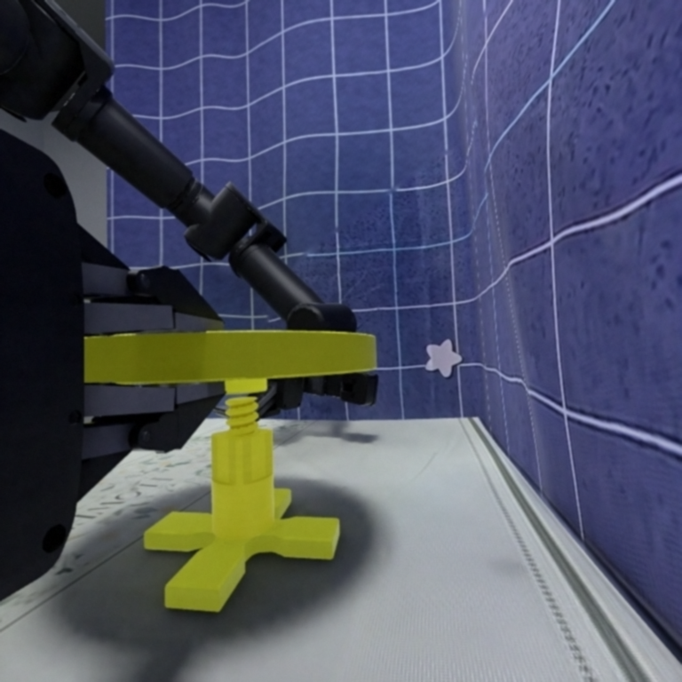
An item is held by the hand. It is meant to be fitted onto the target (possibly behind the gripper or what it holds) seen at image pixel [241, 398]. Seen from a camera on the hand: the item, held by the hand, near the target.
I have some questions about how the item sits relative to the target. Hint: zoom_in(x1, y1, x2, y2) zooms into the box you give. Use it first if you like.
zoom_in(180, 310, 290, 420)
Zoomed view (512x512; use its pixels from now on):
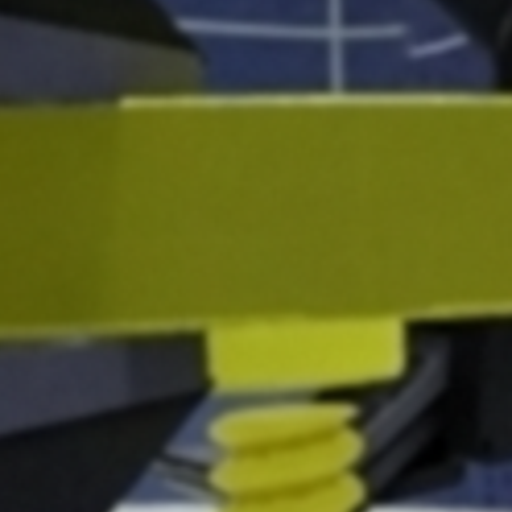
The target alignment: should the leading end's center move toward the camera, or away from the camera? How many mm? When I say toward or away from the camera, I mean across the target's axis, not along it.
Hard to tell from this view: somewhere between 16 mm toward and 5 mm away. A closer look or another angle would help.
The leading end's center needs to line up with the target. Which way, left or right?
right
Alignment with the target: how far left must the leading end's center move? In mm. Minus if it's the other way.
-4
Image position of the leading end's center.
(260, 379)
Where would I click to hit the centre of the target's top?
(285, 413)
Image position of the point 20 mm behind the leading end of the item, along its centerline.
(257, 243)
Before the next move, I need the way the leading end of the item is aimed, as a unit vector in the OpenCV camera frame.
[0.03, 1.00, -0.05]
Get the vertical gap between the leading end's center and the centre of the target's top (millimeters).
5 mm
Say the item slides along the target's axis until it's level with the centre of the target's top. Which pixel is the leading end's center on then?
(261, 416)
